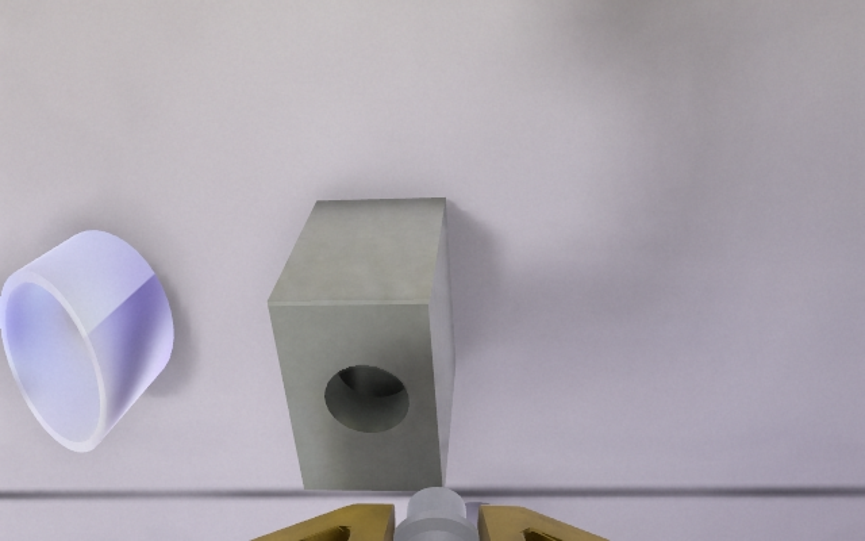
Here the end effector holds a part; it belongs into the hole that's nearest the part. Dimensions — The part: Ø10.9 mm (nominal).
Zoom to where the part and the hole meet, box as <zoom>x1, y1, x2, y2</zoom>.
<zoom>250, 151, 640, 541</zoom>
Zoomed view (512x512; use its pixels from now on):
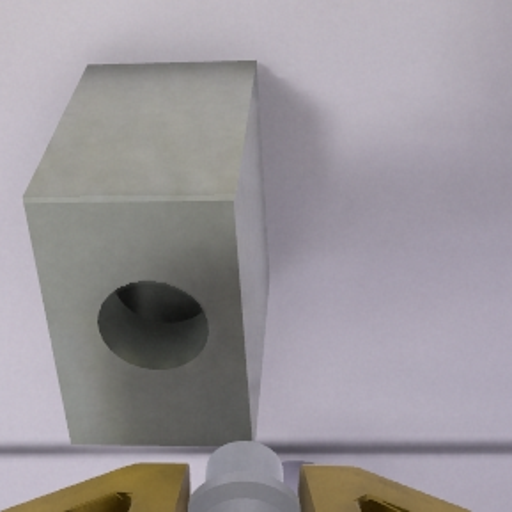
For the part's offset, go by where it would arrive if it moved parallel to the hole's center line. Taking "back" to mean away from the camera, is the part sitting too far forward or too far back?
too far back
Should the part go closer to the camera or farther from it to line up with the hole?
Closer
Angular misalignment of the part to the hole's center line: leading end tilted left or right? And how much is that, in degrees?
Left, 3 degrees
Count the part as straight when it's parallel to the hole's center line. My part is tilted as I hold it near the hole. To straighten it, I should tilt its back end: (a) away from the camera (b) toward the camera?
a
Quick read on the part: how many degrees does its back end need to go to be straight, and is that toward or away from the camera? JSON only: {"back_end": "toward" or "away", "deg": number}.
{"back_end": "away", "deg": 4}
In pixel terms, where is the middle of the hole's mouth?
(153, 326)
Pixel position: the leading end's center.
(244, 470)
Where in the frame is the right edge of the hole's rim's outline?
(208, 335)
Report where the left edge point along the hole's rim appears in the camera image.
(97, 317)
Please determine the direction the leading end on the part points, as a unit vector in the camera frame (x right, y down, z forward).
[0.01, -0.44, 0.90]
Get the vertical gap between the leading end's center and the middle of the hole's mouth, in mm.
13.1 mm
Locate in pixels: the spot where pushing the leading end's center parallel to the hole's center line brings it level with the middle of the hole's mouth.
(253, 377)
